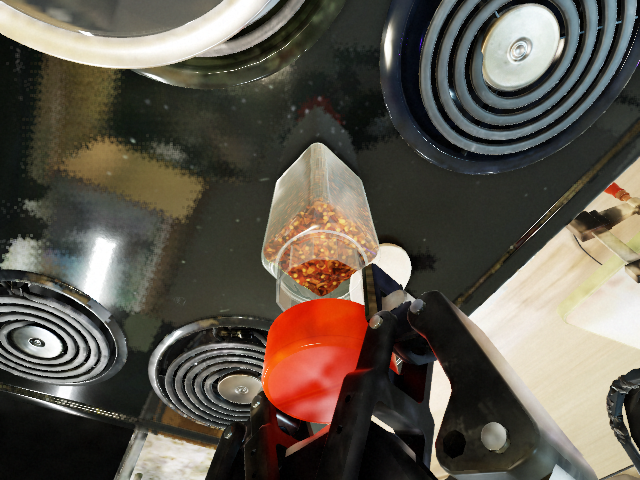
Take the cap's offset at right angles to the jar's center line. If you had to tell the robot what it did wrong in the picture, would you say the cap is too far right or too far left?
I'd say it's too far right.
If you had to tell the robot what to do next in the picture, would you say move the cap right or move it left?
I'd say move it left.
